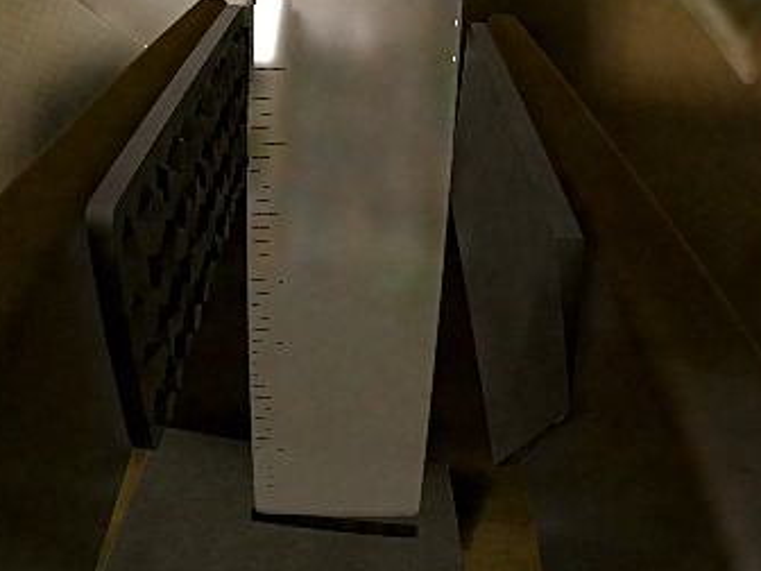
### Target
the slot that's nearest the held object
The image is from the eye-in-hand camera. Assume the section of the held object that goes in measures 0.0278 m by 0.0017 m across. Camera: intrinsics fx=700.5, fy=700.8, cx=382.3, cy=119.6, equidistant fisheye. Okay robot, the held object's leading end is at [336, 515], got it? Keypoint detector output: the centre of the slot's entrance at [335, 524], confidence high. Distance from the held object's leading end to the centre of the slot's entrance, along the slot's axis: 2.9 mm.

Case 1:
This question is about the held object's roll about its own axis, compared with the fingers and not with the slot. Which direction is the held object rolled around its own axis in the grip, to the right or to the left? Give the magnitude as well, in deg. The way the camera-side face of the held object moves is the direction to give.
0°
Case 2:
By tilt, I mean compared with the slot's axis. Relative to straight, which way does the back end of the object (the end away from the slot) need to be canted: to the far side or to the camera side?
Camera side
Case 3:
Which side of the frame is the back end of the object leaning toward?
Left
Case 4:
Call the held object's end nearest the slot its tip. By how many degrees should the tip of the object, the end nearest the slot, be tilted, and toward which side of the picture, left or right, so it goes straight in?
6° to the left
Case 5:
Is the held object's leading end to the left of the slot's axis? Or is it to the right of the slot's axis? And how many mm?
0 mm
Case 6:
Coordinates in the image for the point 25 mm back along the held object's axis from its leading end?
[339, 398]
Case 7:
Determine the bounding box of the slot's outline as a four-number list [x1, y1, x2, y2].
[249, 507, 419, 538]
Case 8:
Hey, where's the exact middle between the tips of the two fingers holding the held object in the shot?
[352, 98]
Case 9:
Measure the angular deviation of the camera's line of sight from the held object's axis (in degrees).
47
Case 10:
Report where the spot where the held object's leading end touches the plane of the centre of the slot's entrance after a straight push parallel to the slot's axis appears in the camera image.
[334, 526]
